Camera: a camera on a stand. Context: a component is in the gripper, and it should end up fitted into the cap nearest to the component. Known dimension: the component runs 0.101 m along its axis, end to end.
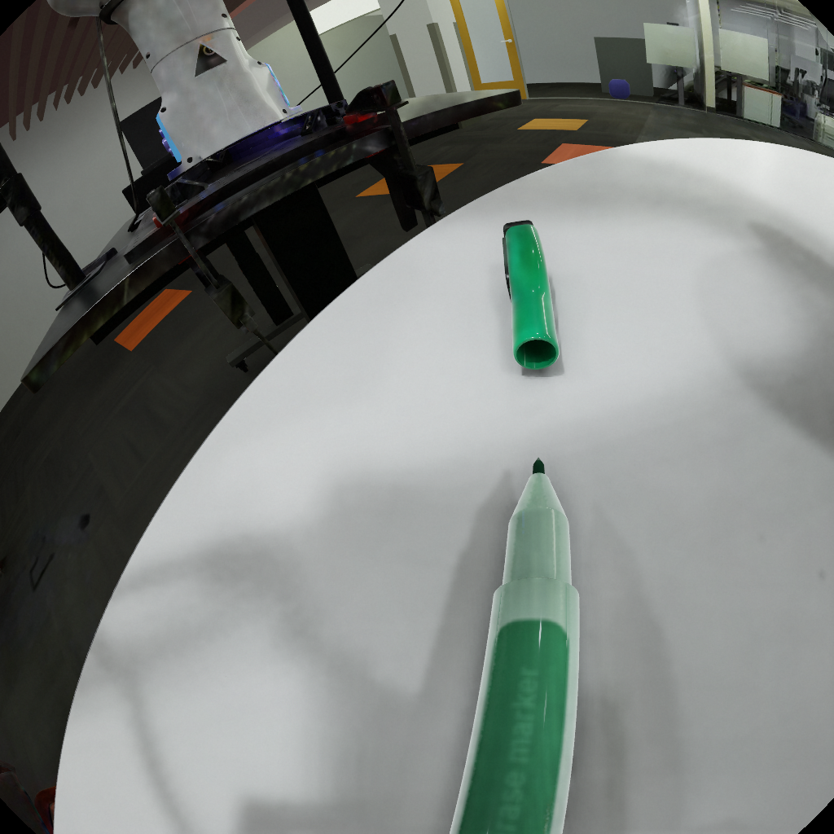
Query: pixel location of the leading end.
(538, 457)
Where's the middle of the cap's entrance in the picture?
(536, 354)
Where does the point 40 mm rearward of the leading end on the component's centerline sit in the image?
(525, 721)
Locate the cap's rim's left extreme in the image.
(516, 356)
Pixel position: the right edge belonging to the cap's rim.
(556, 352)
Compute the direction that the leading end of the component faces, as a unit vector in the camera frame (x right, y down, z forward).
[0.22, -0.60, 0.77]
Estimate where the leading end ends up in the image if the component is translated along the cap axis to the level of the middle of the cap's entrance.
(529, 331)
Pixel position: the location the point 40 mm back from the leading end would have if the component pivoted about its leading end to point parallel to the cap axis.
(530, 721)
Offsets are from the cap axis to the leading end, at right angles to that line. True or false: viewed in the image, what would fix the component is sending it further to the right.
True
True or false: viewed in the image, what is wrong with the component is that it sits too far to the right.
False
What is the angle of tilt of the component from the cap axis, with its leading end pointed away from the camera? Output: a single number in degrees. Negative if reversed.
18.0
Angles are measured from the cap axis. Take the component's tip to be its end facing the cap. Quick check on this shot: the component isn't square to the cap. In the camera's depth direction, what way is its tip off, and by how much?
Away from the camera, 18.0°
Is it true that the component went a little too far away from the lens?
No
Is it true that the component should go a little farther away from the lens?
Yes
